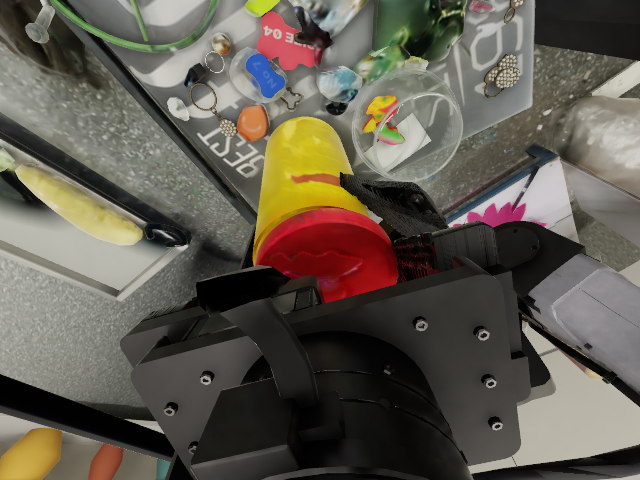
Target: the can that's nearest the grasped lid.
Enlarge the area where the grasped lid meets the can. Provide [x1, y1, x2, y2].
[220, 150, 460, 390]
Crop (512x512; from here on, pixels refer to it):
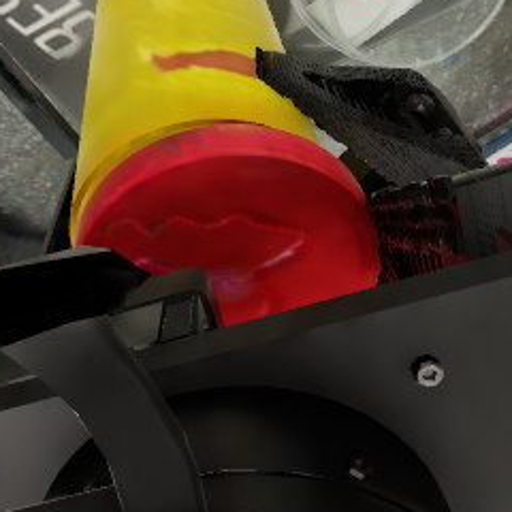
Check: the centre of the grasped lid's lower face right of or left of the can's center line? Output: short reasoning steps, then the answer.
Leading end at (225, 254), can at (207, 232)
Gap along the axis ≈ 8.6 mm
Pushed straight on, it lands at (222, 233)
Its miss has a component of 14.0 px right
Scale that way ≈ 3.25 px/mm
Offset = 14.0 / 3.25 = 4.3 mm
Answer: right
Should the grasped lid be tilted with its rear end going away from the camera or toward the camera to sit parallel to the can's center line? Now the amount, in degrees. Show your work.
Leading end at (225, 254)
10 mm back along its center line: (229, 277)
If it were straight, that would be at (229, 279)
The difference has a component of 2.2 px toward the camera
At about 2.3 px/mm, that's 2.2 / 2.3 = 1.0 mm
Its rear end leans asin(1.0 / 10) = 6° that way, so its leading end points away from the camera
Answer: away, 6 deg
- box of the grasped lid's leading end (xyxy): [75, 124, 370, 351]
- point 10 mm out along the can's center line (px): (210, 256)
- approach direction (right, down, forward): [-0.11, -0.65, 0.75]
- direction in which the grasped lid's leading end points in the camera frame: [-0.09, -0.57, 0.81]
